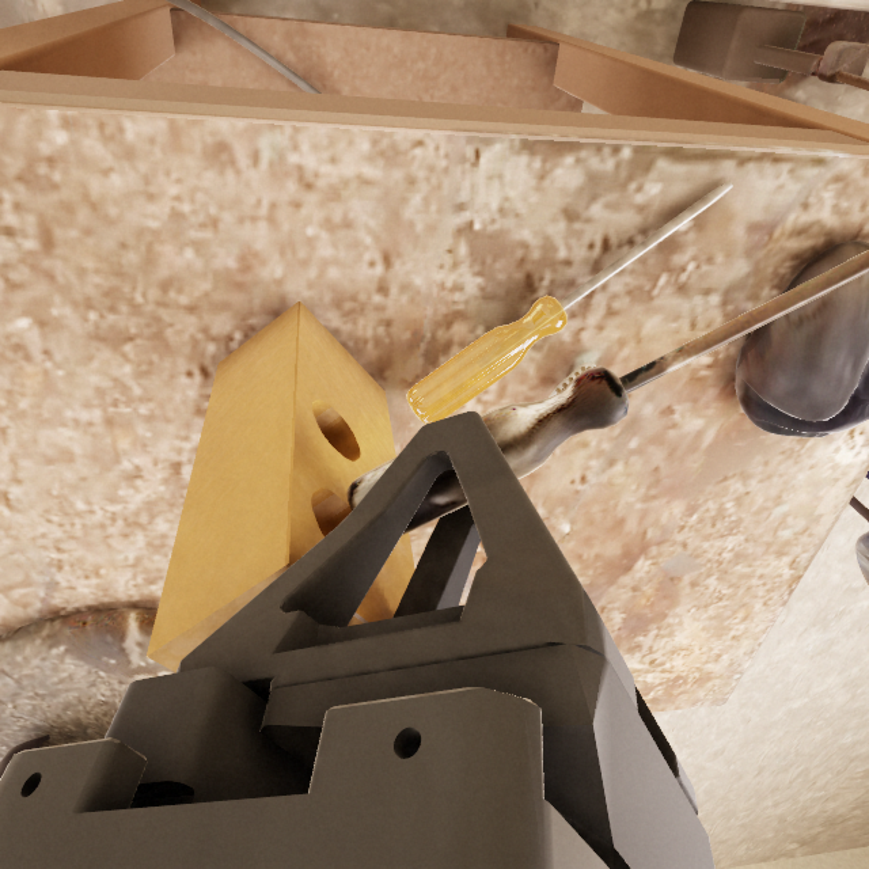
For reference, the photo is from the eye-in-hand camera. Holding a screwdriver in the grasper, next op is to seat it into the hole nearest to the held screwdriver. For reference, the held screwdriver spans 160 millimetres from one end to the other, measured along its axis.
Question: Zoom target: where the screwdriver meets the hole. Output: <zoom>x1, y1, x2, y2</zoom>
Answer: <zoom>260, 320, 610, 670</zoom>
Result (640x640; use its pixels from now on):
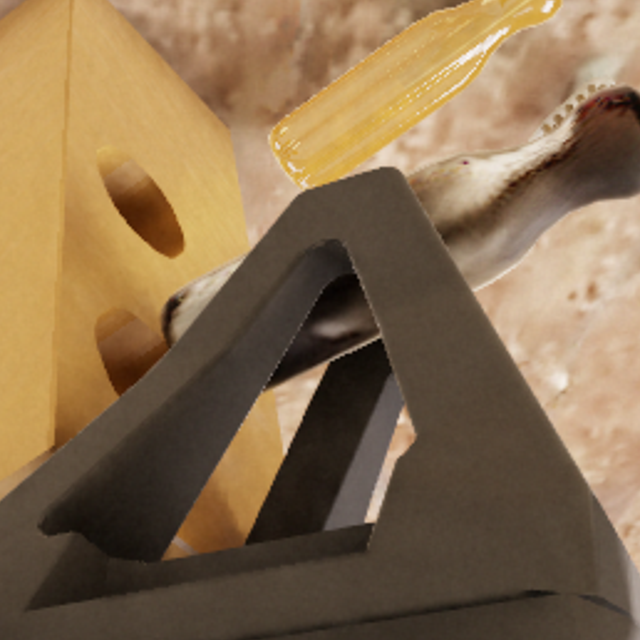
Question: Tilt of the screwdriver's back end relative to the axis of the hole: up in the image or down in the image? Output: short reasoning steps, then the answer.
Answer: Leading end at (180, 359)
50 mm back along its center line: (518, 189)
If it were straight, that would be at (495, 152)
The difference has a component of 44.2 px down in the image
At about 7.99 px/mm, that's 44.2 / 7.99 = 5.5 mm
Its back end leans asin(5.5 / 50) = 6° that way, so its leading end points up in the image
Final answer: Down
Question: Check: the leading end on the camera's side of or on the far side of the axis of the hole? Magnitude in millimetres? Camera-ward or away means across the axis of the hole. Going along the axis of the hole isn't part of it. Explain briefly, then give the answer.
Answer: Leading end at (180, 359), hole at (150, 376)
Gap along the axis ≈ 2.3 mm
Pushed straight in, it lands at (167, 368)
Its miss has a component of 19.1 px away from the camera
Scale that way ≈ 3.17 px/mm
Offset = 19.1 / 3.17 = 6.0 mm
Final answer: Far side, 6.0 mm
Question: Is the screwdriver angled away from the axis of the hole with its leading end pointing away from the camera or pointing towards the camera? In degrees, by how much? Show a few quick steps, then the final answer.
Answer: If it were straight, the screwdriver would be seen about 67° from end-on
It's seen about 72° from end-on
Its back end leans 72 - 67 = 5° away from the camera, so its leading end points towards the camera
Final answer: Towards, 5°
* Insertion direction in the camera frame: [-0.81, 0.54, 0.24]
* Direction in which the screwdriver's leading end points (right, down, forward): [-0.88, 0.45, 0.16]
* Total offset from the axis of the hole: 6.0 mm
